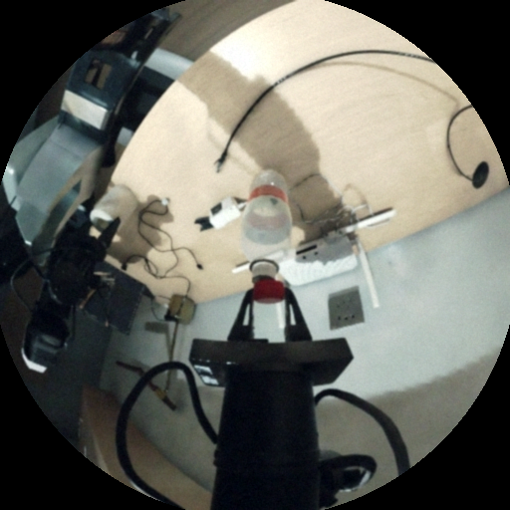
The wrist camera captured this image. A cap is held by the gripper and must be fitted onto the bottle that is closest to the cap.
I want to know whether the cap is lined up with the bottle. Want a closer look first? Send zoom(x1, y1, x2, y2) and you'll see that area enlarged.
zoom(220, 230, 320, 330)
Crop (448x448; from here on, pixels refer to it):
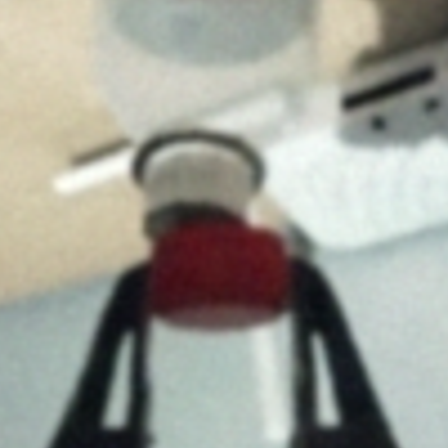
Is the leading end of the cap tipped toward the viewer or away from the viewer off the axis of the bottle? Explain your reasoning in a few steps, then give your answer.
Leading end at [218, 246]
10 mm back along its center line: [219, 289]
If it were straight, that would be at [216, 285]
The difference has a component of 4.0 px away from the viewer
At about 2.04 px/mm, that's 4.0 / 2.04 = 2.0 mm
Its rear end leans asin(2.0 / 10) = 12° that way, so its leading end points toward the viewer
Final answer: Toward
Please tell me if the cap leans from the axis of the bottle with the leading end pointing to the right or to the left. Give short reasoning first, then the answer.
Leading end at [218, 246]
10 mm back along its center line: [219, 289]
If it were straight, that would be at [216, 285]
The difference has a component of 3.1 px to the right
At about 4.57 px/mm, that's 3.1 / 4.57 = 0.7 mm
Its rear end leans asin(0.7 / 10) = 4° that way, so its leading end points to the left
Final answer: Left
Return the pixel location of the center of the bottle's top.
[195, 230]
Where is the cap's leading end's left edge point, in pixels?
[149, 246]
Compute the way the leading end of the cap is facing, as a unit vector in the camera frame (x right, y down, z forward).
[0.00, -0.89, 0.46]
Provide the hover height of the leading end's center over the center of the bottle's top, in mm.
5.1 mm
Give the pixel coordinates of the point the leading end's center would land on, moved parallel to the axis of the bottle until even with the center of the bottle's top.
[219, 226]
